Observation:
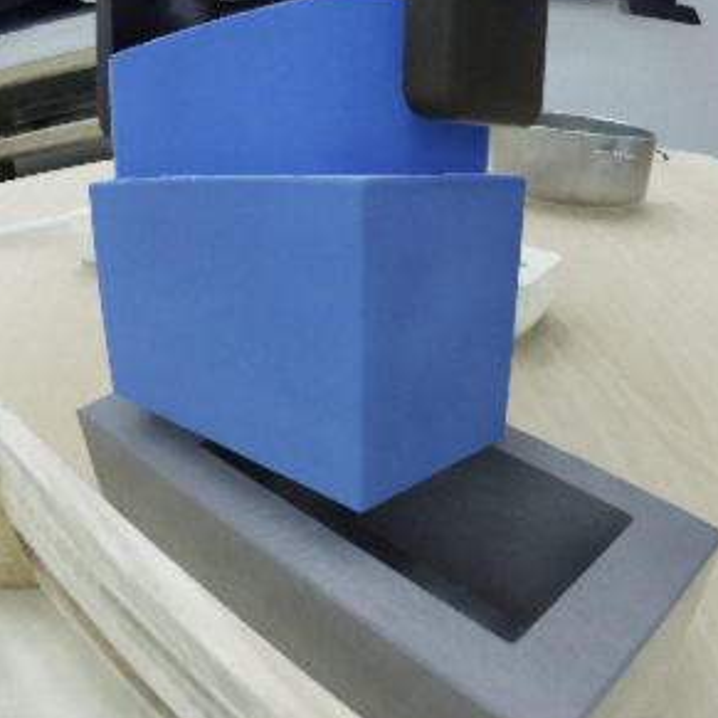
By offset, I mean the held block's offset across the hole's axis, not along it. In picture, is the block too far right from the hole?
No
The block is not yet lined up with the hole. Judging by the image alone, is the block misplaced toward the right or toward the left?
Toward the left
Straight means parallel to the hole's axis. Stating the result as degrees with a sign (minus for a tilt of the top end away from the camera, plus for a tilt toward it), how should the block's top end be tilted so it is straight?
+8.3°
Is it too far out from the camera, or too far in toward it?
Too far out from the camera, 12 mm.
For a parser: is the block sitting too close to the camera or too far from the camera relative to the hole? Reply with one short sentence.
It is too far from the camera.
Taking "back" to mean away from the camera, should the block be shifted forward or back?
forward
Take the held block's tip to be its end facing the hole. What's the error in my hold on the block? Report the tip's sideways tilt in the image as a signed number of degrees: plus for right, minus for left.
-2.3°
